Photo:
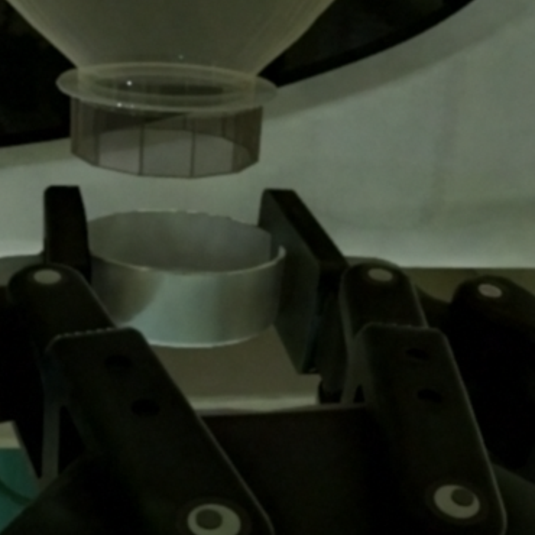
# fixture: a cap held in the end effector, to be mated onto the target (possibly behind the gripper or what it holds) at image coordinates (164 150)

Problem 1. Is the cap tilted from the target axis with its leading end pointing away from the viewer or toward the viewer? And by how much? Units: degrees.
Away, 4°
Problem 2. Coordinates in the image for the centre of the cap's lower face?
(180, 238)
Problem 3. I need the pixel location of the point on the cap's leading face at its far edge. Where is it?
(180, 210)
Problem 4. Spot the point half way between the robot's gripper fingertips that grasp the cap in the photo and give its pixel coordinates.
(167, 229)
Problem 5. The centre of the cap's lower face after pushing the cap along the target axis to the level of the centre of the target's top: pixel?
(185, 150)
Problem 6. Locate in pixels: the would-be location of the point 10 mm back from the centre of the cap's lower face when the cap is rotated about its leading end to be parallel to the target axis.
(176, 286)
